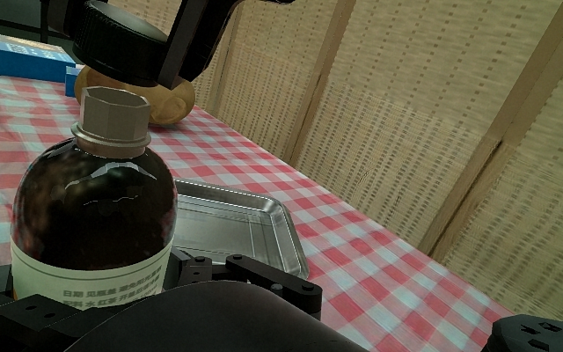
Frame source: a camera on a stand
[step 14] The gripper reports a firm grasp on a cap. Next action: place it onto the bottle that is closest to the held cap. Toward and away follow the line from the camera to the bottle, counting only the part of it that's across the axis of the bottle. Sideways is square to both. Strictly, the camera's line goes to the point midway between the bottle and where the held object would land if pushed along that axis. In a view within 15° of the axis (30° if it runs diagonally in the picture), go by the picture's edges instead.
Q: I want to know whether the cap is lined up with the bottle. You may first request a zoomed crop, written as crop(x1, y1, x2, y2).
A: crop(40, 0, 190, 150)
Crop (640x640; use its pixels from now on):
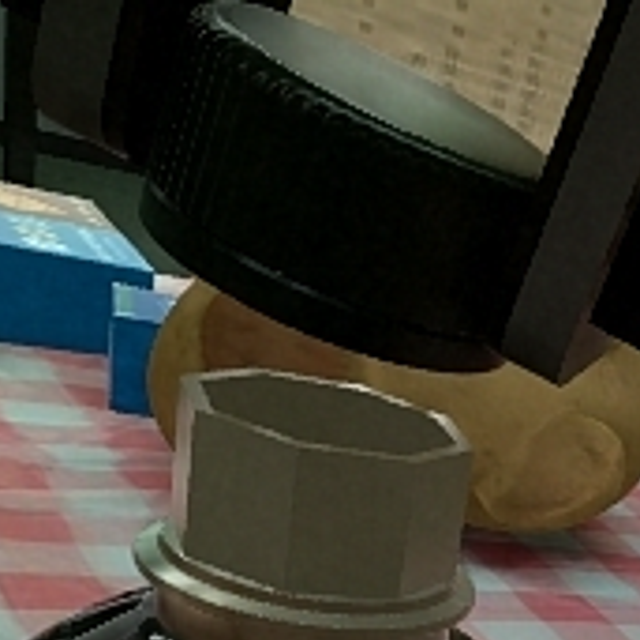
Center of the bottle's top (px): (332, 412)
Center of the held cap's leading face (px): (337, 285)
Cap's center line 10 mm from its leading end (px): (371, 177)
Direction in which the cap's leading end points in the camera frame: [-0.50, 0.78, 0.38]
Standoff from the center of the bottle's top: 11.6 mm
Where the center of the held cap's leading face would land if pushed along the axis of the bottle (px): (323, 413)
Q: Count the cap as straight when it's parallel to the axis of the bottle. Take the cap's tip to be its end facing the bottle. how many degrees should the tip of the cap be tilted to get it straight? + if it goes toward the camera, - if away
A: +8°
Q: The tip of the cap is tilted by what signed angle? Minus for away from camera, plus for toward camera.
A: -8°
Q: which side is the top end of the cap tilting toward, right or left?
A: right
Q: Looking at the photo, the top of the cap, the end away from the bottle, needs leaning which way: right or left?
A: left
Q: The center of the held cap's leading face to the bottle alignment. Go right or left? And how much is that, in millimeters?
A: 0.7 mm right
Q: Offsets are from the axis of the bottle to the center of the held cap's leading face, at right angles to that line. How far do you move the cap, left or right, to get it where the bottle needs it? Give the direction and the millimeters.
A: 0.7 mm right
